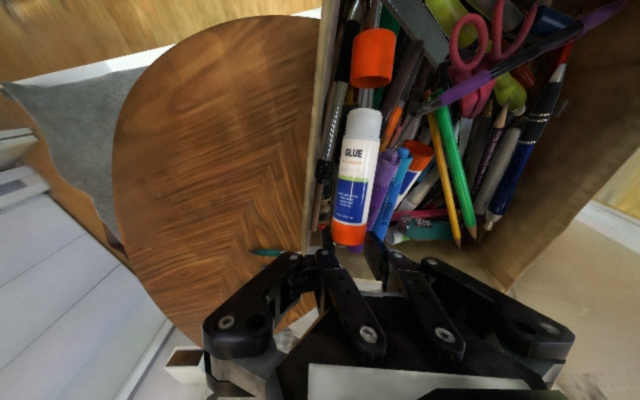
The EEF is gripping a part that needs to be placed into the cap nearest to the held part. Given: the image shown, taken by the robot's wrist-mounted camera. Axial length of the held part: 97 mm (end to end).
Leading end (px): (365, 111)
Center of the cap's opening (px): (370, 82)
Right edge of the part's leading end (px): (381, 112)
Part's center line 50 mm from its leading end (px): (356, 182)
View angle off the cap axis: 73°
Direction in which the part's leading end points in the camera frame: [0.09, -0.98, -0.20]
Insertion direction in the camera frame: [0.03, -0.97, -0.24]
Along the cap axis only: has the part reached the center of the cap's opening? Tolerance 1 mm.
No
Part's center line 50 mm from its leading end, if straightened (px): (359, 182)
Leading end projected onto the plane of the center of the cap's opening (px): (367, 81)
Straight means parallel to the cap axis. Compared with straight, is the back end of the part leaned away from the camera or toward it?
Toward the camera
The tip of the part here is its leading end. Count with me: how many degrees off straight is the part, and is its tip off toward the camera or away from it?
3 degrees, away from the camera.
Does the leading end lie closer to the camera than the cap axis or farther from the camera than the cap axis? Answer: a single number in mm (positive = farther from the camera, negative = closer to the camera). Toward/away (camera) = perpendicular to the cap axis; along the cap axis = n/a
-3
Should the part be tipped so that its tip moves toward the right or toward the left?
Its tip should move toward the left.
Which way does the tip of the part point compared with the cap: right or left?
Right
